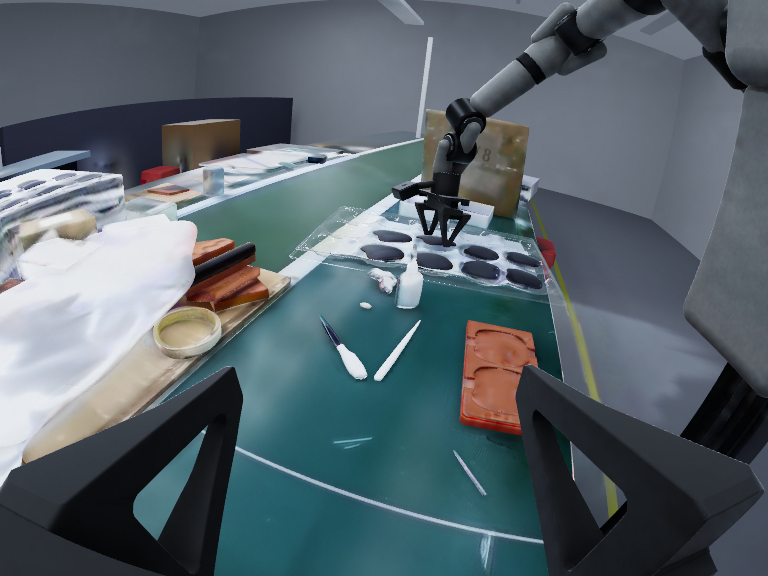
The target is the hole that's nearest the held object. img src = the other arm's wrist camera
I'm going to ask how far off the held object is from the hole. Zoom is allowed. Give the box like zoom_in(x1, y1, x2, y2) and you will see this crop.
zoom_in(390, 190, 490, 290)
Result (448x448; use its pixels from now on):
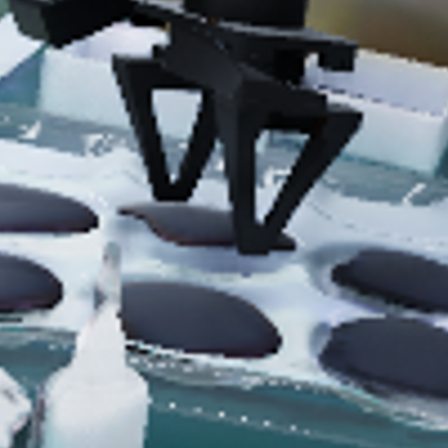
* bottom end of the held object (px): (205, 230)
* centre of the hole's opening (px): (207, 237)
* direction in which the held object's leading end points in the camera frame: [-0.13, 0.93, 0.34]
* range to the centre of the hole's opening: 80.8 cm
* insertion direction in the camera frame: [-0.11, 0.88, 0.46]
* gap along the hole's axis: 7.6 mm
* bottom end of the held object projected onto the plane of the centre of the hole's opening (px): (202, 245)

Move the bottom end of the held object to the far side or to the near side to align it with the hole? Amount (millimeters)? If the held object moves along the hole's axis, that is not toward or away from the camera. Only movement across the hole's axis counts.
Unclear from this view: probably between 7.0 mm to the near side and 20.0 mm to the far side. I'd look again from closer, or from another side.

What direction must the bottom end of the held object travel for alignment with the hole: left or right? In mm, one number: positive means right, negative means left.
1.4

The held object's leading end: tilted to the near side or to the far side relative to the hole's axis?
near side

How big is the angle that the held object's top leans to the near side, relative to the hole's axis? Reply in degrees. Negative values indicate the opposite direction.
-8
